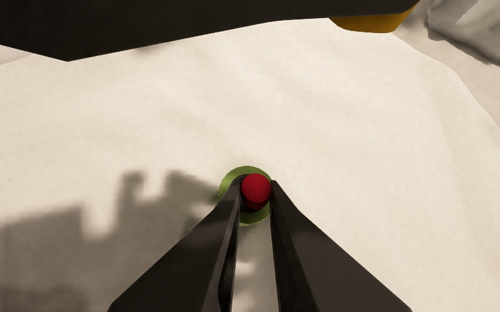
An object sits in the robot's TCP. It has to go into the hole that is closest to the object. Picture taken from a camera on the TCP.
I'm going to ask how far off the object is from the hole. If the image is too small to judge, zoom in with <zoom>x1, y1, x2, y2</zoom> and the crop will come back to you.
<zoom>190, 140, 290, 240</zoom>
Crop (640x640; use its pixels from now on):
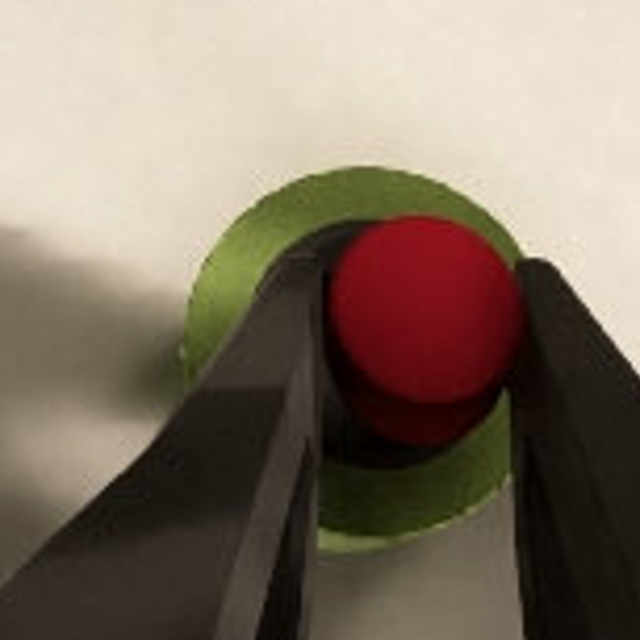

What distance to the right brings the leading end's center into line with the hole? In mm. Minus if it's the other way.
-3.7

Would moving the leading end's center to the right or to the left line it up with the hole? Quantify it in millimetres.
3.7 mm left

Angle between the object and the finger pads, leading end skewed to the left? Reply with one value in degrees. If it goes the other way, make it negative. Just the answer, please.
5.3

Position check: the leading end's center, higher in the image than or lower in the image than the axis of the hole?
Lower

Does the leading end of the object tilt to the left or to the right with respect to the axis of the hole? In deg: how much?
2.3° right

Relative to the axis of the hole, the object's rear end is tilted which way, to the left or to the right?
Left
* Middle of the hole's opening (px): (372, 341)
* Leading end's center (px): (416, 347)
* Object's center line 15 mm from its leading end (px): (435, 327)
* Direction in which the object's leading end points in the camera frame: [-0.08, 0.30, 0.95]

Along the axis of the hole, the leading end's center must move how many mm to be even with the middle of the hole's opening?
Unclear when looking along the axis: about 0 to 11 mm. A side view would settle it.
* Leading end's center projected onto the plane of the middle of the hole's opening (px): (410, 354)
